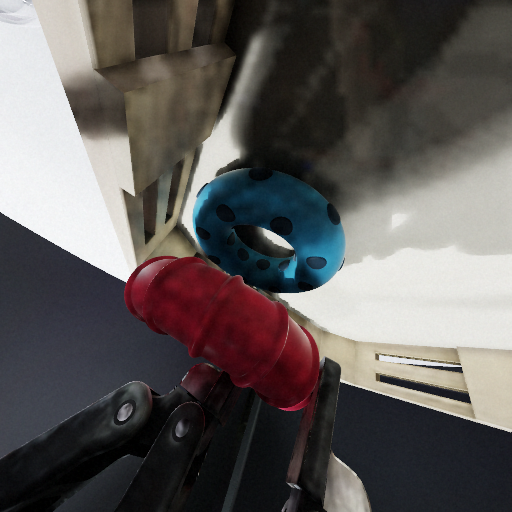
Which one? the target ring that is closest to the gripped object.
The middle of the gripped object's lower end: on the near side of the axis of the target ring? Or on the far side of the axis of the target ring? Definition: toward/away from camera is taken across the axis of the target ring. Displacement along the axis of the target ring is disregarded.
far side
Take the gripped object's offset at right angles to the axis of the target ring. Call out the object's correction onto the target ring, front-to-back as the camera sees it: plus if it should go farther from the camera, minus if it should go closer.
-5.2 mm
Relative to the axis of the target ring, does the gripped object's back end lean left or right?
left
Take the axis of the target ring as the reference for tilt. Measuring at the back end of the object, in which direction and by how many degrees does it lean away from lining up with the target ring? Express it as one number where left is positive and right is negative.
+7.0°
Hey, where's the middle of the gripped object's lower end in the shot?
(236, 305)
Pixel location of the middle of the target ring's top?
(255, 262)
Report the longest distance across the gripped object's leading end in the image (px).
157 px
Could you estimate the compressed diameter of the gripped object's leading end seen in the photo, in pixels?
45 px
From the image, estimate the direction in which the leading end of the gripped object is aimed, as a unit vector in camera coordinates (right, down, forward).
[0.46, -0.71, 0.53]
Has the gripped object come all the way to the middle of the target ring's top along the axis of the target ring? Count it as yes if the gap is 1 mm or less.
no
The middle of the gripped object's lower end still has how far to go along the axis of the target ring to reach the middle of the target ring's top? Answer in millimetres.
26.9 mm
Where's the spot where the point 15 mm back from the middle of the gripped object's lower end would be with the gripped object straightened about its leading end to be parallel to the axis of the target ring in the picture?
(224, 333)
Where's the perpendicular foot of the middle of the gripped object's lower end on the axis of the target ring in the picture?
(237, 302)
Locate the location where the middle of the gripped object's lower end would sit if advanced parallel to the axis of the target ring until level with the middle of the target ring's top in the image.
(253, 266)
